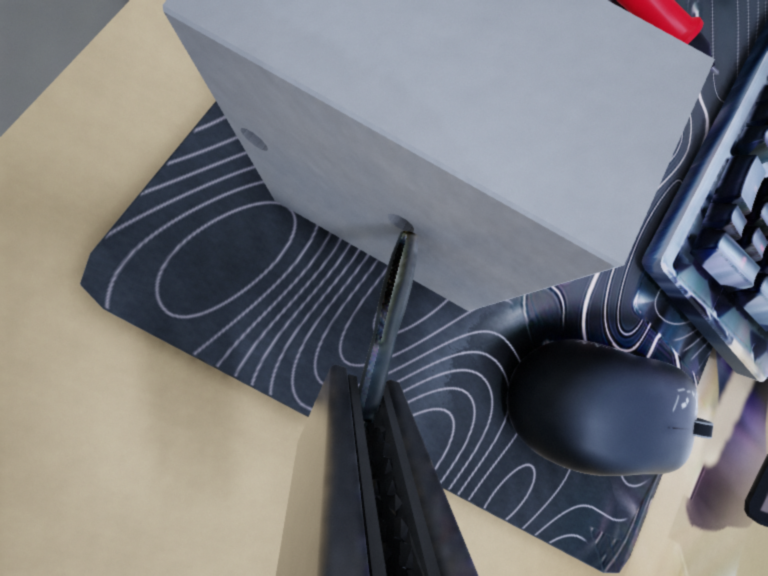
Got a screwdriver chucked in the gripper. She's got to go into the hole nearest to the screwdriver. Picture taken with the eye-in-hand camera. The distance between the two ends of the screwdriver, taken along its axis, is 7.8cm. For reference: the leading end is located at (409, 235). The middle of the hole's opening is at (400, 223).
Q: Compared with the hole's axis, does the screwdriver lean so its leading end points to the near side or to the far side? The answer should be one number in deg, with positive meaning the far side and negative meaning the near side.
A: 4

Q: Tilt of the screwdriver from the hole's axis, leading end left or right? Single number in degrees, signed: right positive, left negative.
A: -14

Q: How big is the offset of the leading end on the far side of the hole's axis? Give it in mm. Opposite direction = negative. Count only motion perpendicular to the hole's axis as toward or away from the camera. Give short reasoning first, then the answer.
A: Leading end at (409, 235), hole at (400, 223)
Gap along the axis ≈ 2.0 mm
Pushed straight in, it lands at (413, 228)
Its miss has a component of 1.4 px to the near side
Scale that way ≈ 1.4 px/mm
Offset = 1.4 / 1.4 = 1.0 mm
So: -1.0

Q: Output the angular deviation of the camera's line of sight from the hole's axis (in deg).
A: 69°

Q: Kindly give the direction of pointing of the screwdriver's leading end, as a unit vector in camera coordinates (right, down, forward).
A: [0.25, -0.94, 0.22]

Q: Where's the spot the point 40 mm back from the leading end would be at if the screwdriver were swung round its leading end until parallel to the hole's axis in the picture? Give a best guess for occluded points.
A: (328, 375)
